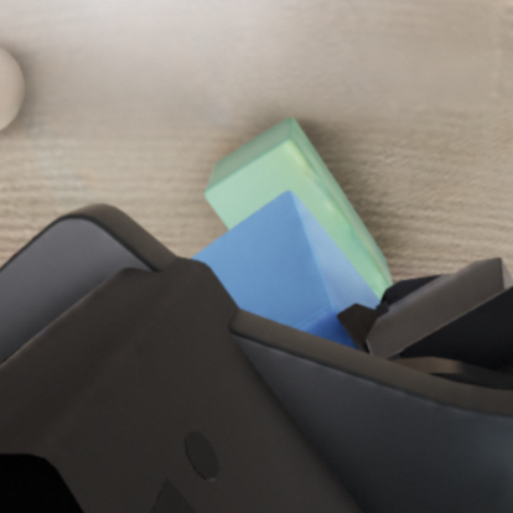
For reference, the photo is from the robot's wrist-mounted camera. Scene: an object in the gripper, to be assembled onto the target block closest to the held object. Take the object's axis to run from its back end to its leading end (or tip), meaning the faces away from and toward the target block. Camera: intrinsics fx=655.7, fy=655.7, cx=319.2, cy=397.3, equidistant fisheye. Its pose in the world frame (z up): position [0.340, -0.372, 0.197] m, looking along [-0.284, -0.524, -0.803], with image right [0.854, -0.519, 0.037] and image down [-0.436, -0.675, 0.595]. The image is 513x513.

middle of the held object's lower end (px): (321, 349)
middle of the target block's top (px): (304, 249)
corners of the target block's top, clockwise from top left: (200, 194), (293, 135), (399, 302), (313, 347)
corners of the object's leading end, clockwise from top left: (144, 286), (299, 180), (455, 398), (335, 464)
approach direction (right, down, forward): [-0.04, -0.59, 0.80]
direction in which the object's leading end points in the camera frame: [-0.20, -0.70, 0.69]
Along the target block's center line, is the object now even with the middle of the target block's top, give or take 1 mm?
no
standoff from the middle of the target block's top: 72.9 mm
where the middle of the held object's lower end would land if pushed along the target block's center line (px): (310, 204)
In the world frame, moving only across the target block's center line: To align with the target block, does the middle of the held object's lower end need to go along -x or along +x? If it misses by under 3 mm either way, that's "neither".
-x
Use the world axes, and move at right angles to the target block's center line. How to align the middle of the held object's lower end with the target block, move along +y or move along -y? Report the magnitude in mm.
-y, 10.4 mm
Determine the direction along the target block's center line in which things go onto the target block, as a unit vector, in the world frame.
[0.00, 0.00, -1.00]
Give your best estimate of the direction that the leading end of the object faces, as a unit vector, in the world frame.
[-0.06, 0.21, -0.98]
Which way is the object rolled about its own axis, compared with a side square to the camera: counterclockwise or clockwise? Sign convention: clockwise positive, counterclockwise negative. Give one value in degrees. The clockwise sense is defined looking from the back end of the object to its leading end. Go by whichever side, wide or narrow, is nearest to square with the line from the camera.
-19
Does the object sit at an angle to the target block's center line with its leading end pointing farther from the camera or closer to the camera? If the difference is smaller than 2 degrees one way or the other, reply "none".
closer
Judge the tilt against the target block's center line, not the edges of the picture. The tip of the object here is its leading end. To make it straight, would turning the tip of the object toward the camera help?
No
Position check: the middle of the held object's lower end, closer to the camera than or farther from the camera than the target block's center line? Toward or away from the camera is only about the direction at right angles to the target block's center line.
closer
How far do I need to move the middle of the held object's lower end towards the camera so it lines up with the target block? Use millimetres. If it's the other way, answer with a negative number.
-13.1
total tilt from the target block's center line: 13 degrees
